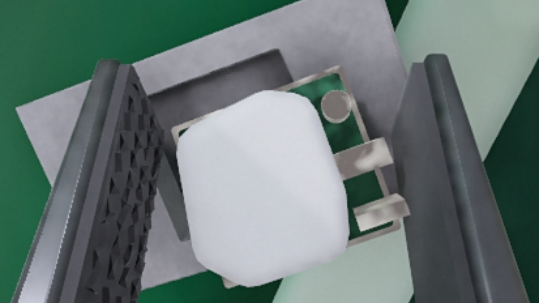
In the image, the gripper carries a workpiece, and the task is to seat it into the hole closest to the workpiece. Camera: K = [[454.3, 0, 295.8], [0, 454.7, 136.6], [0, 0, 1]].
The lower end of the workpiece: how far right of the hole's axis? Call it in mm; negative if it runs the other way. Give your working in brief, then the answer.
Leading end at (287, 175), hole at (229, 149)
Gap along the axis ≈ 13.4 mm
Pushed straight in, it lands at (292, 160)
Its miss has a component of 62.6 px right
Scale that way ≈ 3.91 px/mm
Offset = 62.6 / 3.91 = 16.0 mm
Answer: 16.0

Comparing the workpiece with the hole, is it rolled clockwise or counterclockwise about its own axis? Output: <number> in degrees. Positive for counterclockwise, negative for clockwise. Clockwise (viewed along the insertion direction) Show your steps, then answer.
Across its leading end, its midline runs from (259, 96) to (316, 256)
Matched to the hole, that would run from (260, 95) to (314, 257)
So it's rolled about 1° counterclockwise
Answer: 1

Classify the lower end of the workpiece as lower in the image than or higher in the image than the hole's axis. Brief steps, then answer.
Leading end at (287, 175), hole at (229, 149)
Gap along the axis ≈ 13.4 mm
Pushed straight in, it lands at (292, 160)
Its miss has a component of 10.2 px down in the image
Scale that way ≈ 3.83 px/mm
Offset = 10.2 / 3.83 = 2.7 mm
Answer: lower

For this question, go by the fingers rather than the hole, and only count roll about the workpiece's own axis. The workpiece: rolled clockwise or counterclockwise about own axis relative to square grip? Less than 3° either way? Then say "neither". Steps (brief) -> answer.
Across its leading end, its midline runs from (259, 96) to (316, 256)
Square in the fingers, that would run from (286, 91) to (288, 261)
So it's rolled about 19° counterclockwise
Answer: counterclockwise

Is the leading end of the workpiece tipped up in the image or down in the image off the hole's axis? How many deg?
13° down

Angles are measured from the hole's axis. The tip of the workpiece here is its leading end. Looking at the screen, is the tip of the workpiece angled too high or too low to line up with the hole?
Too low
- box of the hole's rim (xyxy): [122, 44, 337, 242]
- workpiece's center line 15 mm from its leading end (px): (279, 180)
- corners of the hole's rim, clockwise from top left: (122, 104), (284, 44), (337, 194), (180, 242)
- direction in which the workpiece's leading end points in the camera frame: [0.08, 0.02, 1.00]
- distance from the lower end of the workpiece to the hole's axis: 16.2 mm
